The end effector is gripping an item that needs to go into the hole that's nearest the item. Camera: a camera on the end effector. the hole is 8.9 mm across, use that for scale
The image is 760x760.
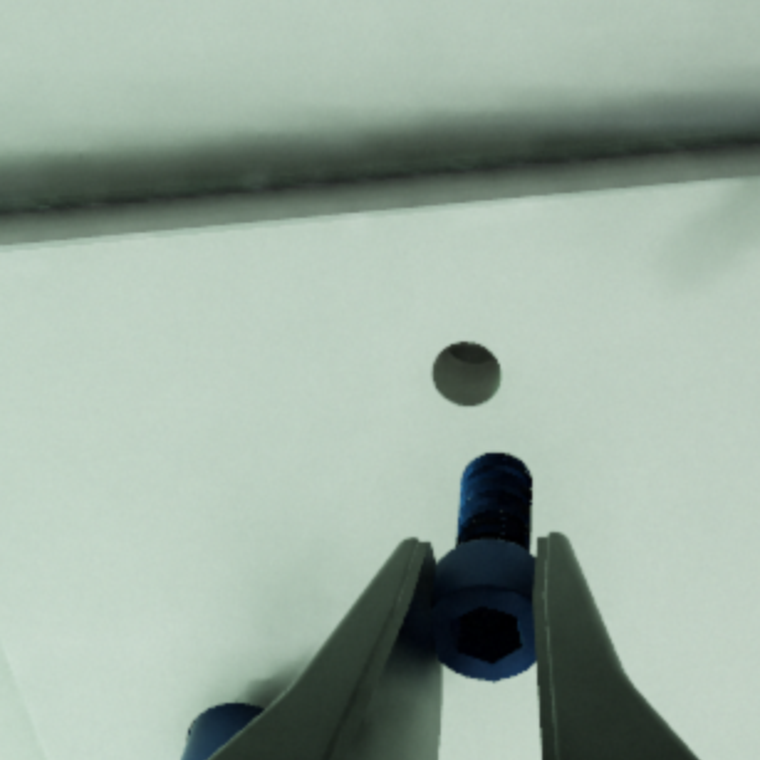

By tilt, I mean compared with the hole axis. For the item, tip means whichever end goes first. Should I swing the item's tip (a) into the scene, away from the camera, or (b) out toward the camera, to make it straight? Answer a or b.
a
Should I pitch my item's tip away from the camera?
Yes.
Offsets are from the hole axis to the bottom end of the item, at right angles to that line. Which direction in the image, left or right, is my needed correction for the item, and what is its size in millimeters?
Left, 5.4 mm
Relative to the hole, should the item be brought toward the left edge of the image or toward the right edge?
It should be brought toward the left edge.
